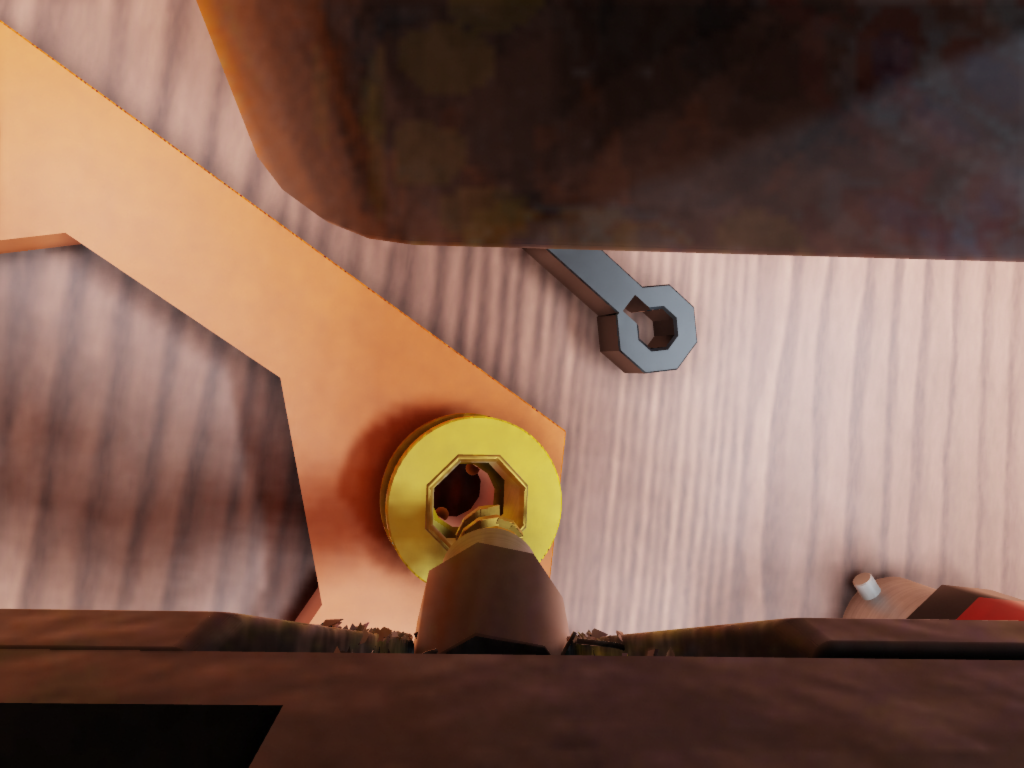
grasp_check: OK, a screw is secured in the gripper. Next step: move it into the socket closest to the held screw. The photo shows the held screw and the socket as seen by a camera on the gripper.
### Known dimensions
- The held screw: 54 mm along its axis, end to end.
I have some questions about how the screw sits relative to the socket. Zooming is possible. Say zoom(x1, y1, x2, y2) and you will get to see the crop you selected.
zoom(390, 340, 710, 660)
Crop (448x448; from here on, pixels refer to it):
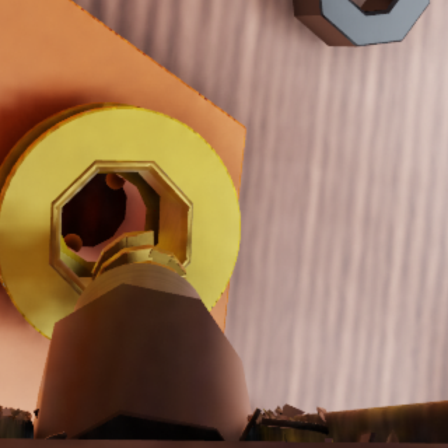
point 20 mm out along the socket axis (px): [161, 262]

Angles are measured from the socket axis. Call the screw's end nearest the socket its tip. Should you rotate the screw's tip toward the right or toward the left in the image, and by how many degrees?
Toward the left, 14°
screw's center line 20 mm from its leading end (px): [139, 342]
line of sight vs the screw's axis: 24°
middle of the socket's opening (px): [122, 233]
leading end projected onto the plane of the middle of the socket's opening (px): [131, 264]
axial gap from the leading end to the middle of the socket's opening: 4.2 mm

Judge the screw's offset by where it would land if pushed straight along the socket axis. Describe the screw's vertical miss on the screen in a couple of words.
Too far down

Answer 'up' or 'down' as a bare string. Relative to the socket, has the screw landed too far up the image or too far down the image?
down
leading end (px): [139, 271]

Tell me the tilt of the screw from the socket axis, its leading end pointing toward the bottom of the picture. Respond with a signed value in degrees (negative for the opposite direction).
-12

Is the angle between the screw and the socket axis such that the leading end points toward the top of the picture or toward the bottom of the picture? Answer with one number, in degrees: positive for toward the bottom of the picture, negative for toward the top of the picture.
-12
